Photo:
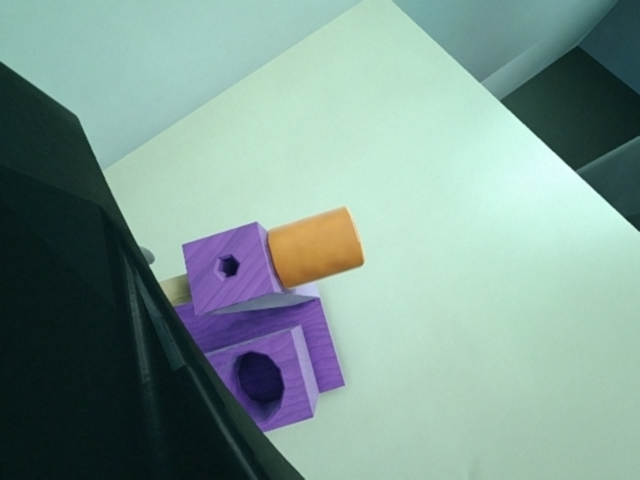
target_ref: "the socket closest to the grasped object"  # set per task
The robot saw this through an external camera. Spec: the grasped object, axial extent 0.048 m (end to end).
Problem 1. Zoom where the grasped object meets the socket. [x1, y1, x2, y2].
[120, 180, 290, 350]
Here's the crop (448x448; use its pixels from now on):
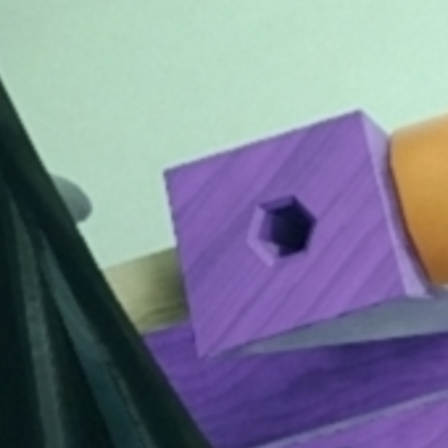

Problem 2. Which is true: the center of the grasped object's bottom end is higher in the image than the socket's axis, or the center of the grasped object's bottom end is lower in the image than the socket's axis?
lower

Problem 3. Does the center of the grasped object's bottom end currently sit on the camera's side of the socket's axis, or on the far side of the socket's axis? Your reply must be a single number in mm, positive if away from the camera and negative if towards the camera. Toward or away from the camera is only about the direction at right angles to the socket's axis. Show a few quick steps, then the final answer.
Leading end at [81, 210], socket at [281, 230]
Gap along the axis ≈ 20.4 mm
Pushed straight in, it lands at [206, 236]
Its miss has a component of 69.6 px away from the camera
Scale that way ≈ 8.54 px/mm
Offset = 69.6 / 8.54 = 8.1 mm
Answer: +8.1
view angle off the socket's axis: 24°
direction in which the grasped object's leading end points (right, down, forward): [0.11, 0.28, 0.95]
